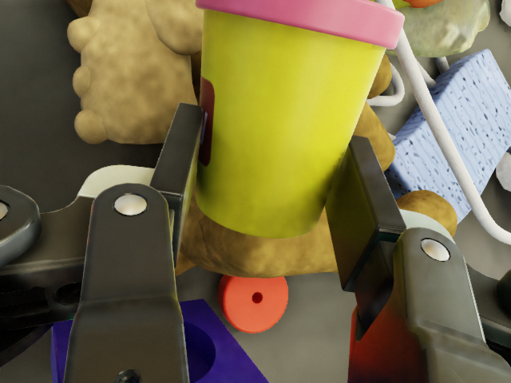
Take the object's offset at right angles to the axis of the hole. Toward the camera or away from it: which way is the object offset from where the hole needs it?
Toward
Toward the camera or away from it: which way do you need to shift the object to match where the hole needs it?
Away
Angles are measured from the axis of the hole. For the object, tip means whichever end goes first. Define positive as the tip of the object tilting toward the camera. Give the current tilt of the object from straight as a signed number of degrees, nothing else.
-11
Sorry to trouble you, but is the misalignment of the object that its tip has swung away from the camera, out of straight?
Yes
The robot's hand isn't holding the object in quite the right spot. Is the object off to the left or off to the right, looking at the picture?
It's off to the right.
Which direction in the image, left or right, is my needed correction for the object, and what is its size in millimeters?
Left, 25.6 mm
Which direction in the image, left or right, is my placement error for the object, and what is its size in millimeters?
Right, 25.6 mm
